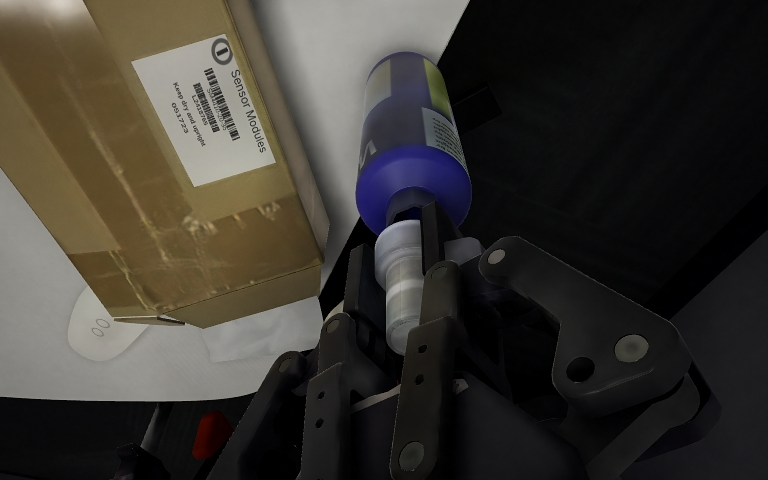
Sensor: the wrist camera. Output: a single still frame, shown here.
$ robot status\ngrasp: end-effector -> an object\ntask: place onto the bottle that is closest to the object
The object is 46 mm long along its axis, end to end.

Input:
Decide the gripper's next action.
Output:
Shift the object 1.7 mm right and 2.1 mm toward the camera. Then guide it straight on.
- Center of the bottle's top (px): (415, 228)
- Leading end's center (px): (412, 249)
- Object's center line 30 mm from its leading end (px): (414, 304)
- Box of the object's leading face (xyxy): [374, 219, 449, 277]
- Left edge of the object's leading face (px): (374, 251)
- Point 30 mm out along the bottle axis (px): (418, 276)
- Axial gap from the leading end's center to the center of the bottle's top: 11.2 mm
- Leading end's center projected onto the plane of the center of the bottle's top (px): (411, 232)
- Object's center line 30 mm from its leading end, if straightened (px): (415, 303)
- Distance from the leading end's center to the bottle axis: 2.7 mm
